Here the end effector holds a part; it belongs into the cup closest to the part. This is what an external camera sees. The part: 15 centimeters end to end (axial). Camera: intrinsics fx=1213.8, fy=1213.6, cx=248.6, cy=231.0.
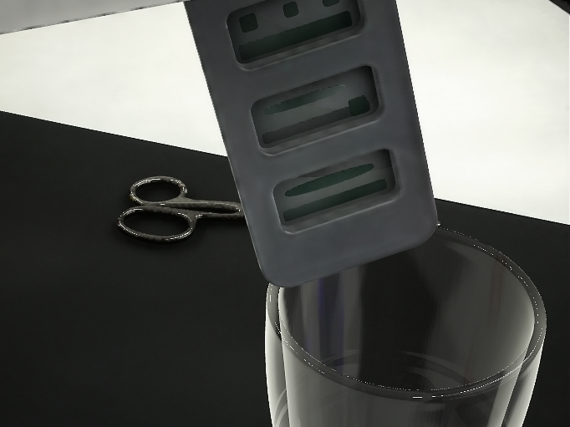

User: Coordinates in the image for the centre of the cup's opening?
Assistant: (406, 301)
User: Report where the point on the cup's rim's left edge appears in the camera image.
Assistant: (278, 291)
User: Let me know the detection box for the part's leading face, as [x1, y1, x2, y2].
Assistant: [276, 235, 431, 292]
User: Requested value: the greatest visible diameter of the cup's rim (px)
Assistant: 258
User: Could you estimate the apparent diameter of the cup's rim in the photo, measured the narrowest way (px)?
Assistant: 160
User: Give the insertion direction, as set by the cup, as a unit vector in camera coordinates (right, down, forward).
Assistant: [0.00, 0.81, 0.58]
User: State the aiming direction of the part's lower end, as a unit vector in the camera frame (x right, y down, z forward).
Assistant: [0.24, 0.82, 0.51]
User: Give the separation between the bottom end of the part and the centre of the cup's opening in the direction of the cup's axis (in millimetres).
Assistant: 14.7
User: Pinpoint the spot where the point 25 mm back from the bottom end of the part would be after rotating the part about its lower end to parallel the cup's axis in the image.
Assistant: (358, 187)
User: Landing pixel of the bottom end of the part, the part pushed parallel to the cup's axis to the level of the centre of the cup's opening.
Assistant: (351, 305)
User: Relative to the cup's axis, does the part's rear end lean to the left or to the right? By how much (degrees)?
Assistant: 14° left
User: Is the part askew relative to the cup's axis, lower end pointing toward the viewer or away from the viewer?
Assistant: Toward
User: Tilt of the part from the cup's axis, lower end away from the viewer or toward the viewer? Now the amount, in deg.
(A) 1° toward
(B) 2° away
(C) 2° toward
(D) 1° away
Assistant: C
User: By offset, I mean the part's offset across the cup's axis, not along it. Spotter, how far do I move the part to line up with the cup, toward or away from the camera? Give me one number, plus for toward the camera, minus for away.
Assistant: -3.6 mm
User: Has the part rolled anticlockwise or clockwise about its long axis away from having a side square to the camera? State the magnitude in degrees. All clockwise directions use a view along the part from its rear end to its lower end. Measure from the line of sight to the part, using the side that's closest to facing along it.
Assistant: 9° anticlockwise
